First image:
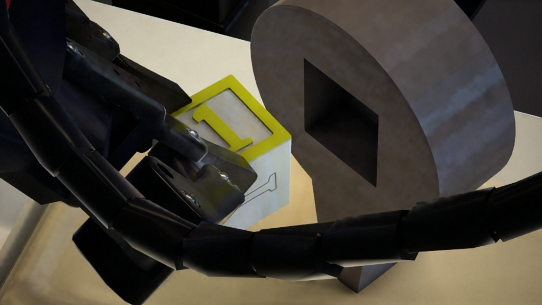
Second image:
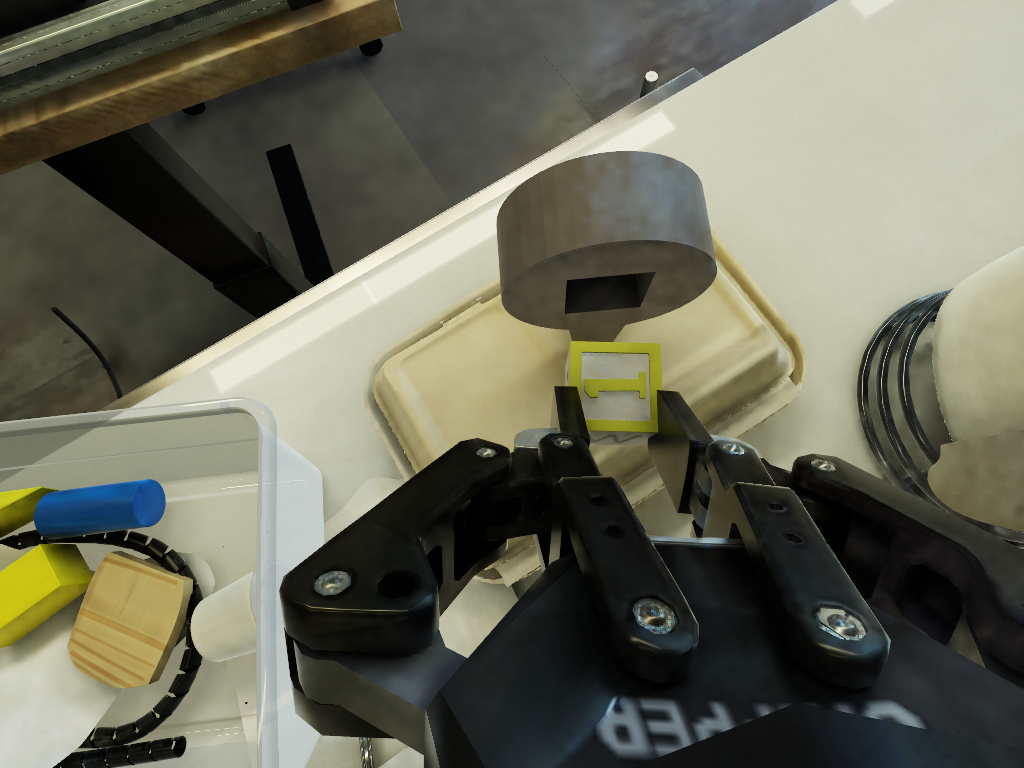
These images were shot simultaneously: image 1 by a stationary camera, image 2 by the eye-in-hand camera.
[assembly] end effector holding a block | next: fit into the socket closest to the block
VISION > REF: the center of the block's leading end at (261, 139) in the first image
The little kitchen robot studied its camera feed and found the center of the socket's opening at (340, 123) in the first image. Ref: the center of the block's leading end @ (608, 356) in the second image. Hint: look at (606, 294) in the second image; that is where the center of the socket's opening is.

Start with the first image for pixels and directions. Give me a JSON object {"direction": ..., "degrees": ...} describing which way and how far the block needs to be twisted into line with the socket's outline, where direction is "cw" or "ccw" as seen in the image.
{"direction": "ccw", "degrees": 2}
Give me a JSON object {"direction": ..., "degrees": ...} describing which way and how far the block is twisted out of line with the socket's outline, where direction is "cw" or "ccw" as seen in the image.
{"direction": "cw", "degrees": 2}
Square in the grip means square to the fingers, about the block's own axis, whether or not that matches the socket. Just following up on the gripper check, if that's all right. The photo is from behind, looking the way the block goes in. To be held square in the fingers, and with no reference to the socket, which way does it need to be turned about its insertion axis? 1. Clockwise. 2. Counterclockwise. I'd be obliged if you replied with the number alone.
1
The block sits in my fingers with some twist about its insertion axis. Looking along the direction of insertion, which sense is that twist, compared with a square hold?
Counterclockwise
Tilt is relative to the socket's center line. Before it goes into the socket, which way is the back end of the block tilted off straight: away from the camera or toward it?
The back end is tilted 2° away from the camera.
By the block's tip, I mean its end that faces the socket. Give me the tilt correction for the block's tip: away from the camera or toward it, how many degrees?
Away from the camera, 2°
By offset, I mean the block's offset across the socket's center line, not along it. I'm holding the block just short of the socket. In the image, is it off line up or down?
up
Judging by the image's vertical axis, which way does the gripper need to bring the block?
Down
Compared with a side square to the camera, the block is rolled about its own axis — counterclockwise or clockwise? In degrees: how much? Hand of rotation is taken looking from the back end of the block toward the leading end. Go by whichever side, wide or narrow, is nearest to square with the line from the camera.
33 degrees counterclockwise
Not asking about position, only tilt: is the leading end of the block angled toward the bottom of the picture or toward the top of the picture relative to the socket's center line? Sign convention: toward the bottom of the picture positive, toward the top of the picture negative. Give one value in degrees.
6
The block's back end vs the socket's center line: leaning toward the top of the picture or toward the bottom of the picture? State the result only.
Up
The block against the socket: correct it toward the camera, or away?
away
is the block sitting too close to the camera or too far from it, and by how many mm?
too close to the camera, 9 mm
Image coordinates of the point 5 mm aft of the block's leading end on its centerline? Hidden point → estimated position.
(247, 147)
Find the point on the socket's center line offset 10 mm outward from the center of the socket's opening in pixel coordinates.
(316, 141)
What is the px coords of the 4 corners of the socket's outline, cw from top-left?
(303, 57), (378, 115), (376, 188), (304, 130)
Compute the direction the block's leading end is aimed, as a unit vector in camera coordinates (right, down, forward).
[0.80, -0.46, 0.38]
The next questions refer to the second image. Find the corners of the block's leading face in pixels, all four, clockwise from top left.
(570, 341), (660, 343), (641, 369), (564, 367)
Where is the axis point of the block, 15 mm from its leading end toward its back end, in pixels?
(609, 398)
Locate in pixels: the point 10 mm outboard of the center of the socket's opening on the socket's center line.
(609, 318)
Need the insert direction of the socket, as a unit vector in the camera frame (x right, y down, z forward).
[-0.07, -0.97, 0.24]
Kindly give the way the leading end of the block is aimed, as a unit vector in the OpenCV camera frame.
[0.04, -0.97, 0.25]
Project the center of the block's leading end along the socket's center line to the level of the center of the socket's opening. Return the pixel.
(599, 281)
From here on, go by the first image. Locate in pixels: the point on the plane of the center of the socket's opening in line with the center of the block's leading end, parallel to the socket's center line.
(331, 88)
